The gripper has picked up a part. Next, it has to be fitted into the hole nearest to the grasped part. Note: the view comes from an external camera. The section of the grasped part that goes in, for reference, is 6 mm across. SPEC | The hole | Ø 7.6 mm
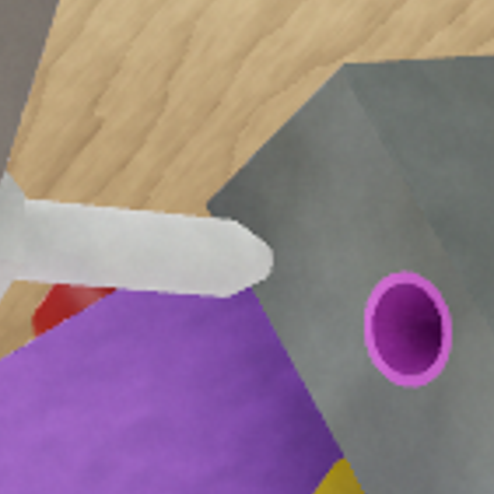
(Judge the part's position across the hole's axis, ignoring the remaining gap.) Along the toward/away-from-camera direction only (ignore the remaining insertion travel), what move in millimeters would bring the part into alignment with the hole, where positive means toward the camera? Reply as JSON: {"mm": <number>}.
{"mm": 2.4}
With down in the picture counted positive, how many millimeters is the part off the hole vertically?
-6.9 mm
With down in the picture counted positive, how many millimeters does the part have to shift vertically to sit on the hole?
6.9 mm
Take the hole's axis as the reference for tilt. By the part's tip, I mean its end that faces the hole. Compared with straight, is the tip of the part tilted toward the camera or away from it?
The tip is tilted 2° away from the camera.
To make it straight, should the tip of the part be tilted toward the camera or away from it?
The tip should be tilted 2° toward the camera.
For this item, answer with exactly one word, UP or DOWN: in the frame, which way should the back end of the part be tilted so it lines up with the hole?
DOWN
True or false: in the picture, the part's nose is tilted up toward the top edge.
False
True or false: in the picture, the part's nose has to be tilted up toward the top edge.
True
